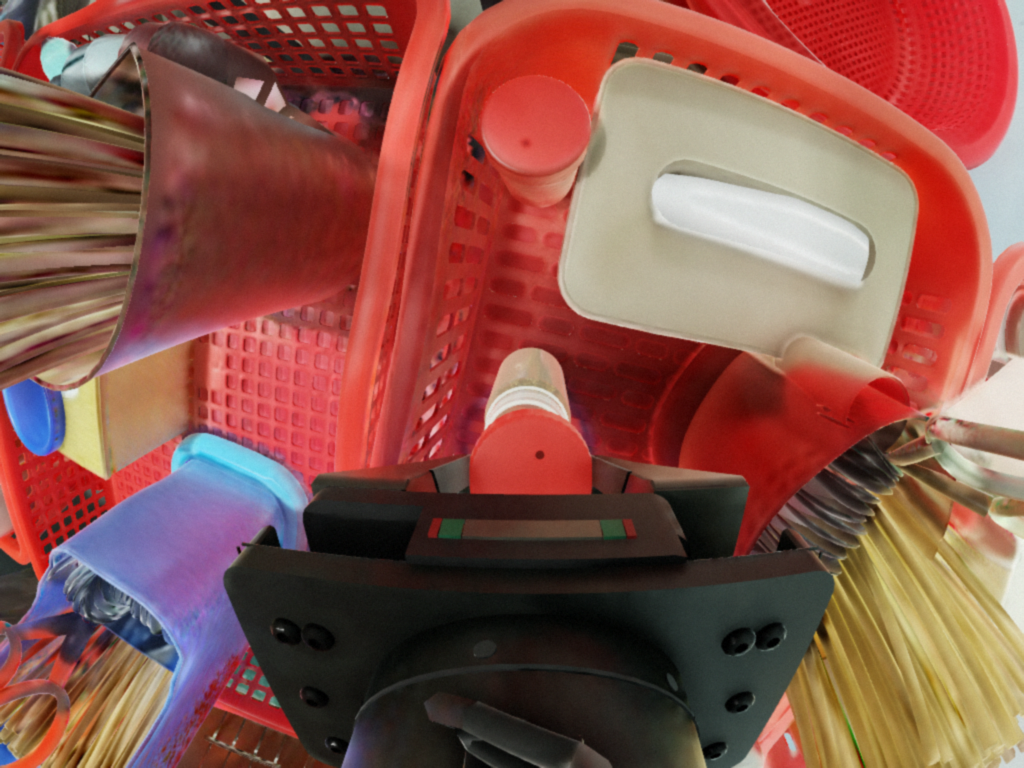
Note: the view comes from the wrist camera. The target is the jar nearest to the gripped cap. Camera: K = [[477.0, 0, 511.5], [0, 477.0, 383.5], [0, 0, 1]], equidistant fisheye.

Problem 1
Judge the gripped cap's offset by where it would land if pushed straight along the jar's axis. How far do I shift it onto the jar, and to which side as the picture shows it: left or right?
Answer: 2.5 mm to the left

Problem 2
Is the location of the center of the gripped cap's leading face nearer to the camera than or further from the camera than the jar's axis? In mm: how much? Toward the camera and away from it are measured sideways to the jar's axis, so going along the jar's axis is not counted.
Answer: Nearer, 0.5 mm

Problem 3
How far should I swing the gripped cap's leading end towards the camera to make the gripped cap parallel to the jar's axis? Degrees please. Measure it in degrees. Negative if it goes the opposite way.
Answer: 13

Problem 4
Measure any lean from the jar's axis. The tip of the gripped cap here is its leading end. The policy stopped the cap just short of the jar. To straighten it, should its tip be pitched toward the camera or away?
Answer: Its tip should be pitched toward the camera.

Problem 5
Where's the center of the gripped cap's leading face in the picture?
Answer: [530, 467]

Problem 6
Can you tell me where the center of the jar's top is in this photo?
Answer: [525, 440]

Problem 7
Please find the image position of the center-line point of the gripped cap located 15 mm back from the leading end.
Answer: [530, 477]

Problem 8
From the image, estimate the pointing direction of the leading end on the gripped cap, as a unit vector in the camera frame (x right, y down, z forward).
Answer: [0.04, -0.05, 1.00]

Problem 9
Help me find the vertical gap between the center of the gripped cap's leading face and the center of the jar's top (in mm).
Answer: 26.7 mm

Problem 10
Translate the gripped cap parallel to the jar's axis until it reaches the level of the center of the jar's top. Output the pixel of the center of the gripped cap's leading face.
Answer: [532, 439]
